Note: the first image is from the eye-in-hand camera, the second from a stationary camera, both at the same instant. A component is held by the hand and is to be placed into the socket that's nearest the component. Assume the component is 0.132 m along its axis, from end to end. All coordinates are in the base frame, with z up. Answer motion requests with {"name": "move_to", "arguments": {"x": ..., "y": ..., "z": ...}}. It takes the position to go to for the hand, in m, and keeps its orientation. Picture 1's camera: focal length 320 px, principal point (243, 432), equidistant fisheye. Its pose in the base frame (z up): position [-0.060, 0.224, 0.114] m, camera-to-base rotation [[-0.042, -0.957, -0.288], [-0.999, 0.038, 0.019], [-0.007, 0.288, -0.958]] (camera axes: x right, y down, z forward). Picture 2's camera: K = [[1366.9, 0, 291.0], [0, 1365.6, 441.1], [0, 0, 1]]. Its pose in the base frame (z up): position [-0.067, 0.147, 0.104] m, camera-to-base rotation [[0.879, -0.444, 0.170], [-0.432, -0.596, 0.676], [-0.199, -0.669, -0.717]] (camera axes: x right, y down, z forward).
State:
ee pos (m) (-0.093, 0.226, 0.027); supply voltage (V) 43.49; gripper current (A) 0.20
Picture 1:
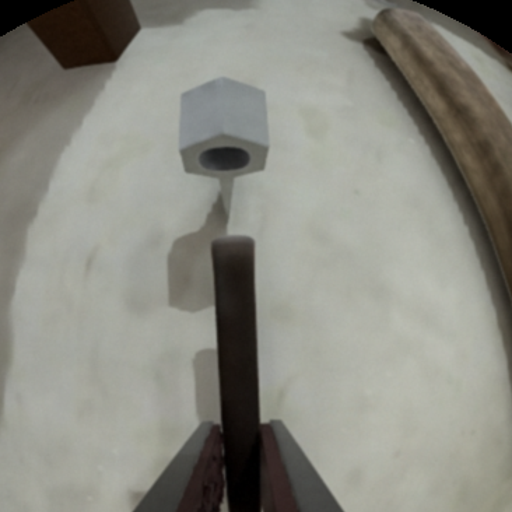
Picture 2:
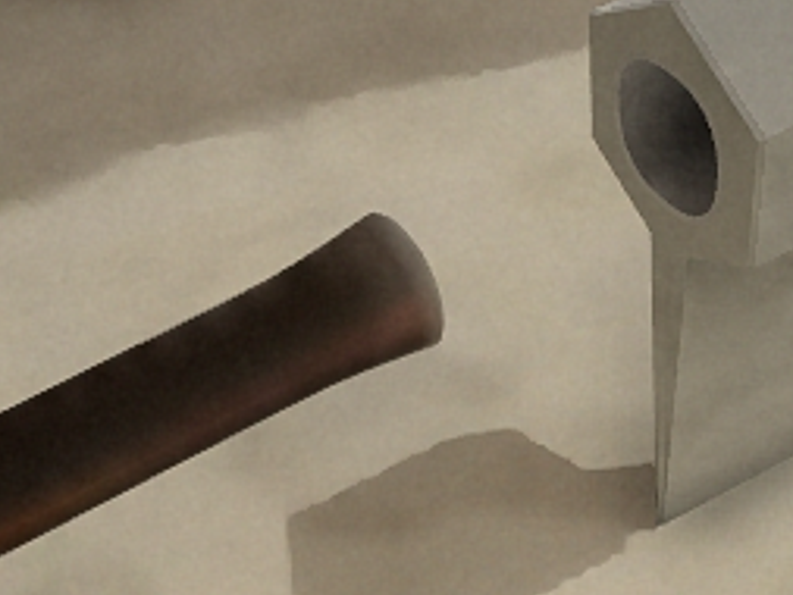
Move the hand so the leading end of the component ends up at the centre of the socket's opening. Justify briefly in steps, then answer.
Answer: Now at (-0.093, 0.226, 0.027)
Move by (0.025, 0.001, 0.000)
x: -0.093 + 0.025 = -0.068
y: 0.226 + 0.001 = 0.227
z: 0.027 + 0.000 = 0.027
Final answer: {"name": "move_to", "arguments": {"x": -0.068, "y": 0.227, "z": 0.027}}
